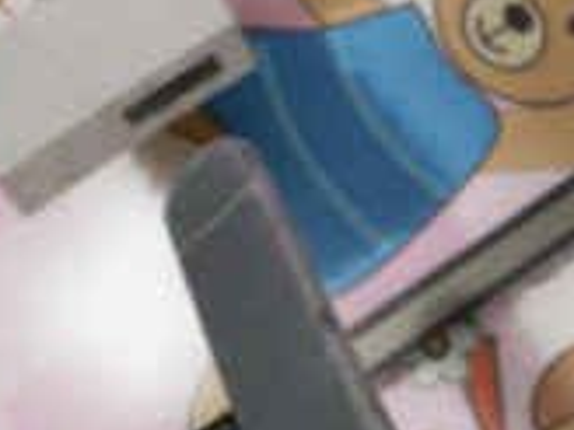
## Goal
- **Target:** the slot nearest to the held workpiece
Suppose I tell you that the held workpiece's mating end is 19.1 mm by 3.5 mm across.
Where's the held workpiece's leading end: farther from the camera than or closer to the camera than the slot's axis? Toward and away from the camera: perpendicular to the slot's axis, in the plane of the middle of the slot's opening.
farther

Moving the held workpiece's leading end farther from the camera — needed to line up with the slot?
no

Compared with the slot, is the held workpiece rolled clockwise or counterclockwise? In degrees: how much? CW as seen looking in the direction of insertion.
counterclockwise, 15°
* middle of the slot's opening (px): [172, 90]
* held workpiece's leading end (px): [200, 161]
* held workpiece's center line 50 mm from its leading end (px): [287, 368]
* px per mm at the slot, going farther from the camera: 4.7
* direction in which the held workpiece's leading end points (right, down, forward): [-0.44, -0.62, 0.65]
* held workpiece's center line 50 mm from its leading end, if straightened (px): [290, 370]
